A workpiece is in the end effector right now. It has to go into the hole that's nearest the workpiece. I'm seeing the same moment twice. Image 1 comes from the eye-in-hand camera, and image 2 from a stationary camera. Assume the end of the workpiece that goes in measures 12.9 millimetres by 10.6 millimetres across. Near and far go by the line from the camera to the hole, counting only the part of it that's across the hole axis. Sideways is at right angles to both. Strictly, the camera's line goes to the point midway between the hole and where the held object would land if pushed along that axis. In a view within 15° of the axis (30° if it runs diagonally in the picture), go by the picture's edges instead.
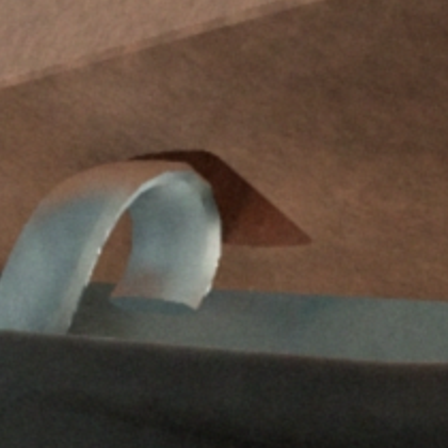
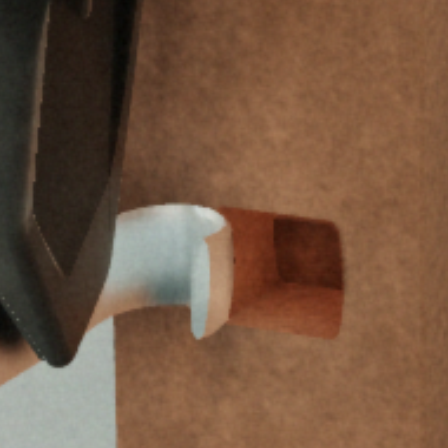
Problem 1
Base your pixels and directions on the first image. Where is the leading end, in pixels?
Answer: (161, 173)

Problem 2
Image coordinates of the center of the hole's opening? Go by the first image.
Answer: (215, 201)

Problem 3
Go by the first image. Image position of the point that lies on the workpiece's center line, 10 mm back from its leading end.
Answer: (110, 277)

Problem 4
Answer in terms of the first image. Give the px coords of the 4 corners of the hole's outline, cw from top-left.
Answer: (115, 157), (206, 146), (321, 246), (223, 246)

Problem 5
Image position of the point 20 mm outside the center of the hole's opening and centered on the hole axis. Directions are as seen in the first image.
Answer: (116, 409)

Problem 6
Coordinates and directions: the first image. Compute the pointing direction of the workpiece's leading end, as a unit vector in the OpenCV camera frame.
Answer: [0.44, -0.81, 0.39]

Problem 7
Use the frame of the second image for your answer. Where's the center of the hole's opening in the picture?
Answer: (276, 272)

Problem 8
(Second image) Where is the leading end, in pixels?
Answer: (202, 254)

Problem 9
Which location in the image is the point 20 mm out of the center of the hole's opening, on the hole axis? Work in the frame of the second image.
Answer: (184, 332)

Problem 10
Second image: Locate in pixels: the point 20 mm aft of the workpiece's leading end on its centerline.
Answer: (108, 308)

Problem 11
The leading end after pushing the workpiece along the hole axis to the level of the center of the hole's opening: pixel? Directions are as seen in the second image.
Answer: (212, 248)

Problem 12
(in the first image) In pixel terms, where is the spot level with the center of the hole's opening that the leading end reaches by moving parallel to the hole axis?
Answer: (171, 152)

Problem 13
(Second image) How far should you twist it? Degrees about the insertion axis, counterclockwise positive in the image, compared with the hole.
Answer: +3.3

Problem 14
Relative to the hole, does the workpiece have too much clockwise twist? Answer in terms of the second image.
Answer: Yes.

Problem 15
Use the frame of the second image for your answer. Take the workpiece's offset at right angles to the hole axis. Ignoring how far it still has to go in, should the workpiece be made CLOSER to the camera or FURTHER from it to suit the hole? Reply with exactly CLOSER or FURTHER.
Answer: CLOSER

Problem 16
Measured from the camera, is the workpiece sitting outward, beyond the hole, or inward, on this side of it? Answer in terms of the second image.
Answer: Outward

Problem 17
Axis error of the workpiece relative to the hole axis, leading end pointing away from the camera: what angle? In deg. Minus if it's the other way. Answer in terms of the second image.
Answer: 1.0

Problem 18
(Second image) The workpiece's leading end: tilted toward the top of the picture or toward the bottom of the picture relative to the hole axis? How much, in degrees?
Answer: Down, 1.2°

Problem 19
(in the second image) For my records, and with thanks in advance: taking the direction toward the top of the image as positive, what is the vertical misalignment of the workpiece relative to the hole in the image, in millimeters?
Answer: +5.5 mm

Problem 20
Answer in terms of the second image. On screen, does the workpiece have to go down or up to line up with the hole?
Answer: Down
